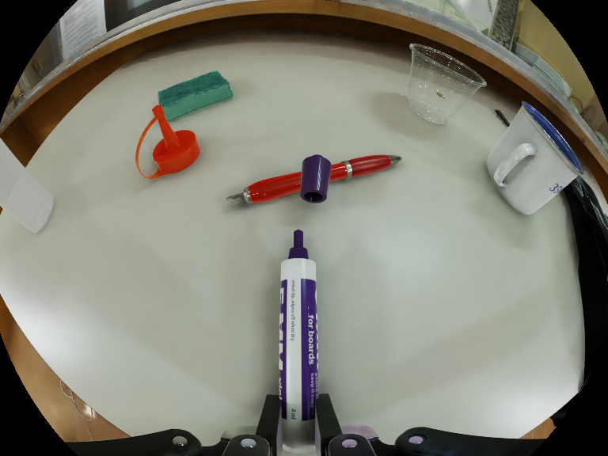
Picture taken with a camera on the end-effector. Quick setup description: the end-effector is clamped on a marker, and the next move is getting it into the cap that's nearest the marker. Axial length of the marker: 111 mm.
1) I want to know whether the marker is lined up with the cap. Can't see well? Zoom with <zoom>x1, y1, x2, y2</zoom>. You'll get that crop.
<zoom>250, 180, 370, 300</zoom>
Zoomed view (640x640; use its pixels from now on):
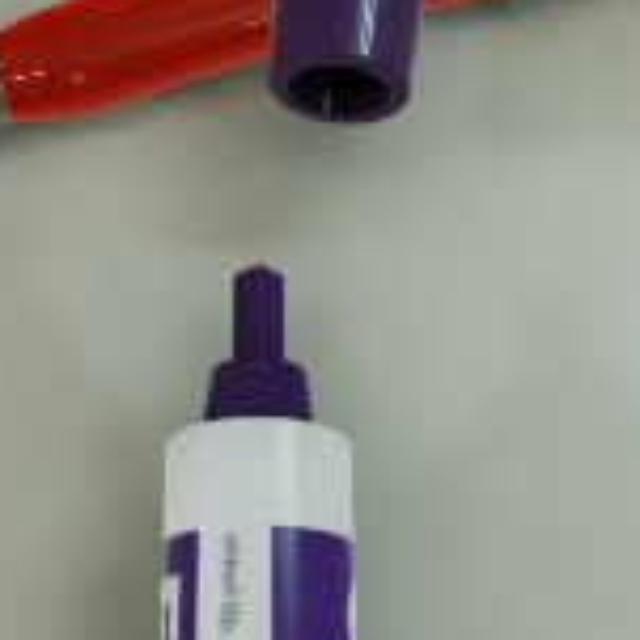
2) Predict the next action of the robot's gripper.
Tilt the marker's rear end 7° left and 6° farther from the camera, pivoting on its leading end. Shift the marker 6 mm right and 3 mm farther from the camera. Then slide it straight in.
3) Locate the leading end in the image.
[258, 261]
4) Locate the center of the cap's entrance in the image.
[338, 92]
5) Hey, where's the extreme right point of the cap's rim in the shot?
[389, 98]
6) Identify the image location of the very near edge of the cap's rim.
[342, 66]
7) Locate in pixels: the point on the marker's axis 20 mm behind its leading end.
[258, 455]
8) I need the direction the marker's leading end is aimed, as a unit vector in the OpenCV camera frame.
[-0.01, -0.89, 0.46]
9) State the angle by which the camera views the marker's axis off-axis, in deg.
63
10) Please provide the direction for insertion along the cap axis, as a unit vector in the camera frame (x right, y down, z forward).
[0.11, -0.92, 0.37]
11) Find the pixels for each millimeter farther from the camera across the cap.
4.5
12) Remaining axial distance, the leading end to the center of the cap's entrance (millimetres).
22 mm
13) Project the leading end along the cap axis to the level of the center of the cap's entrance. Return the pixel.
[284, 71]
